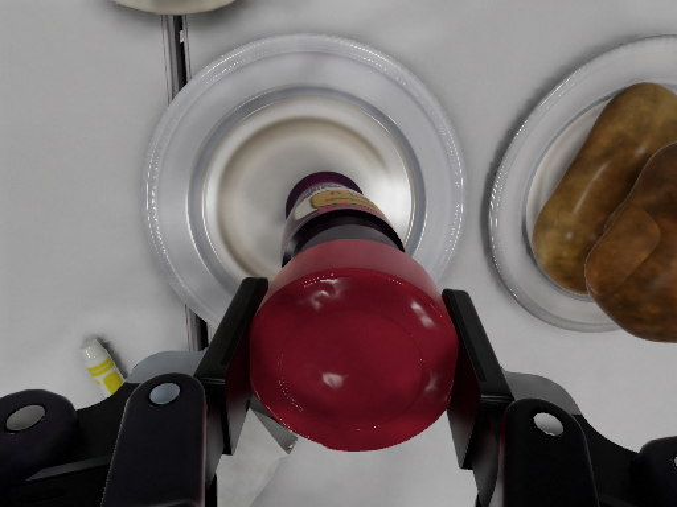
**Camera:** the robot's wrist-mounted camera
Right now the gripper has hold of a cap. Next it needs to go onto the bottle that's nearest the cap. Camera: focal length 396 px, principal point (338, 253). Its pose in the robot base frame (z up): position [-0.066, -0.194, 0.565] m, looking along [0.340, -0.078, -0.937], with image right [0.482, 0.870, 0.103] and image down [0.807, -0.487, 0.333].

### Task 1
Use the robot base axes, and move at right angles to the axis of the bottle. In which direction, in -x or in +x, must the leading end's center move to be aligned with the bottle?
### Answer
+x
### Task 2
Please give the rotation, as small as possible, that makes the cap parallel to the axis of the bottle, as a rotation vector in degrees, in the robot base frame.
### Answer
[-9, 4, 0]
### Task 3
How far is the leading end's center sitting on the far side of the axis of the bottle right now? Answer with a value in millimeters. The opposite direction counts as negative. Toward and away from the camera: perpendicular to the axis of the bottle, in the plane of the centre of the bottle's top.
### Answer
-3
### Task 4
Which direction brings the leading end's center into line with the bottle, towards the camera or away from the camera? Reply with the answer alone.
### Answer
away
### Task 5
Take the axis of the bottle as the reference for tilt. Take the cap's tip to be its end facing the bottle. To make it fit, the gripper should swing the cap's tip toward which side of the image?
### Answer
Left
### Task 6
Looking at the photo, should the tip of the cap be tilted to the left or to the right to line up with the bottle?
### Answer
To the left.
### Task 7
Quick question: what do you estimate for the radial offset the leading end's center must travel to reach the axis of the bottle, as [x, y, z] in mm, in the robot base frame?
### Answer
[3.1, 1.8, 0.0]
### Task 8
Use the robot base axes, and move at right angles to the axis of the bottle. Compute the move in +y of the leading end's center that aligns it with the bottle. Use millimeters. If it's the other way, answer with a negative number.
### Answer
2
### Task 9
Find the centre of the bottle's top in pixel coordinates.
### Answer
(349, 282)
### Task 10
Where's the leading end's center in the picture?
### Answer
(353, 324)
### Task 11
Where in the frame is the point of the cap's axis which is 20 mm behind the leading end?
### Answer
(350, 369)
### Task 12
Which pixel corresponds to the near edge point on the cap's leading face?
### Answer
(328, 240)
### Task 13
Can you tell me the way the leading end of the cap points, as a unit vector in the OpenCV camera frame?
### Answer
[0.06, -0.35, 0.94]
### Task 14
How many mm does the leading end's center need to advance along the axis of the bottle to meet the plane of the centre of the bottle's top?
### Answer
32 mm
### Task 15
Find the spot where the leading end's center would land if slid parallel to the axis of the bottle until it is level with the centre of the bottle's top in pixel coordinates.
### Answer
(340, 278)
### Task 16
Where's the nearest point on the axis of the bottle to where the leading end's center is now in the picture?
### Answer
(364, 329)
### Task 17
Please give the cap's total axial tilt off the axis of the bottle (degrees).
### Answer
9 degrees
